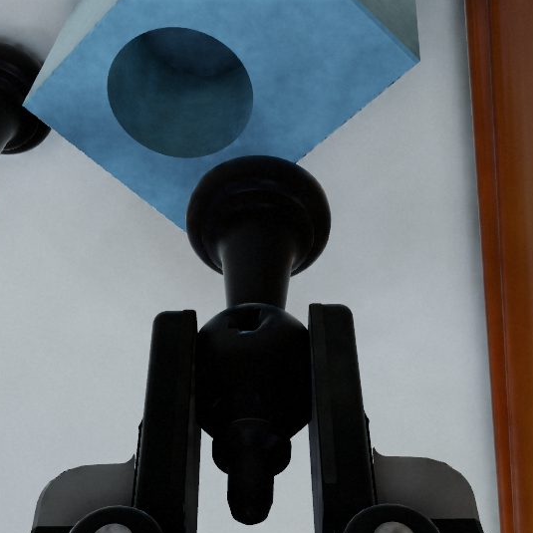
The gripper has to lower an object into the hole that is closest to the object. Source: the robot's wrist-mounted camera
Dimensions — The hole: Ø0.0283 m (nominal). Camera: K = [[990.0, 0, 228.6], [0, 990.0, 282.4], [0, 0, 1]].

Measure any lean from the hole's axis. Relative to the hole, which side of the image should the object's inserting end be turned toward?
Right
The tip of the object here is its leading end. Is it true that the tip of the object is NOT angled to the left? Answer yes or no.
no
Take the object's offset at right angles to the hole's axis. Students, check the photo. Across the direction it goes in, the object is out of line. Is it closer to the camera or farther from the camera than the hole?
Farther
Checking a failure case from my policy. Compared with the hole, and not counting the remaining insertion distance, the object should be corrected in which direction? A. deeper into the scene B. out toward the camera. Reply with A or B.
B
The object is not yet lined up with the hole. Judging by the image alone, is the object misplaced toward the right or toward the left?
Toward the right
